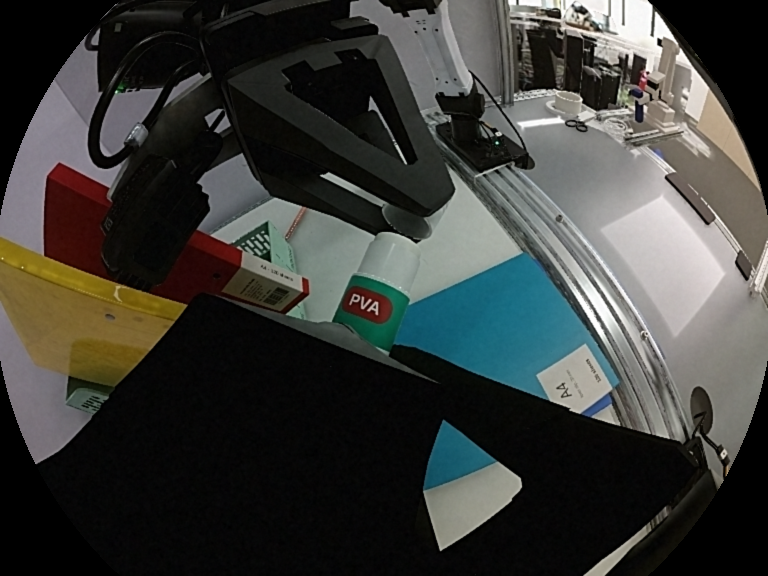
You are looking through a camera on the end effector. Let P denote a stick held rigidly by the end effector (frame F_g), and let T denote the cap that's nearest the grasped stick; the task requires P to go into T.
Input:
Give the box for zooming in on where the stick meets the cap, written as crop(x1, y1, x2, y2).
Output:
crop(310, 180, 500, 370)
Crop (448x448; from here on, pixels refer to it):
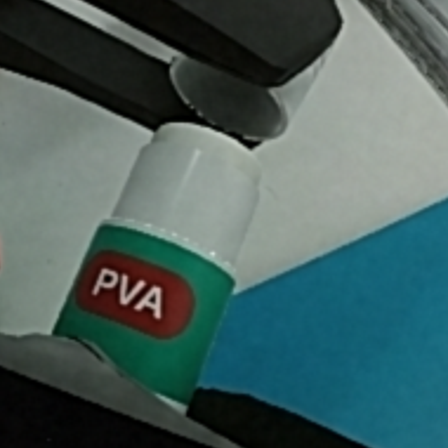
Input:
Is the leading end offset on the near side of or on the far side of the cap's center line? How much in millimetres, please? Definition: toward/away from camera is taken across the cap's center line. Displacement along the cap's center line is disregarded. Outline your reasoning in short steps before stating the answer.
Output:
Leading end at [209, 150], cap at [227, 97]
Gap along the axis ≈ 10.0 mm
Pushed straight in, it lands at [242, 98]
Its miss has a component of 8.2 px to the near side
Scale that way ≈ 3.52 px/mm
Offset = 8.2 / 3.52 = 2.3 mm
Answer: Near side, 2.3 mm
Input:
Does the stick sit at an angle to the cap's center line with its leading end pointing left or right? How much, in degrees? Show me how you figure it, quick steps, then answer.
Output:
Leading end at [209, 150]
30 mm back along its center line: [124, 357]
If it were straight, that would be at [92, 339]
The difference has a component of 37.6 px right
At about 8.01 px/mm, that's 37.6 / 8.01 = 4.7 mm
Its back end leans asin(4.7 / 30) = 9° that way, so its leading end points left
Answer: Left, 9°
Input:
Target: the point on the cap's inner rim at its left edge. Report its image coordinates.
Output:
[175, 65]
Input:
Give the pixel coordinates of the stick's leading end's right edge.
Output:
[261, 174]
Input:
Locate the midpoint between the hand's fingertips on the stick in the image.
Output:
[104, 409]
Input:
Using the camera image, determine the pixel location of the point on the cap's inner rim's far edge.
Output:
[212, 122]
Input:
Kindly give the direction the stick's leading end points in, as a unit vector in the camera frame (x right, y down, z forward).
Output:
[0.37, -0.90, 0.22]
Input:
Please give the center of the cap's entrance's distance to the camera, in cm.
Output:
9.4 cm
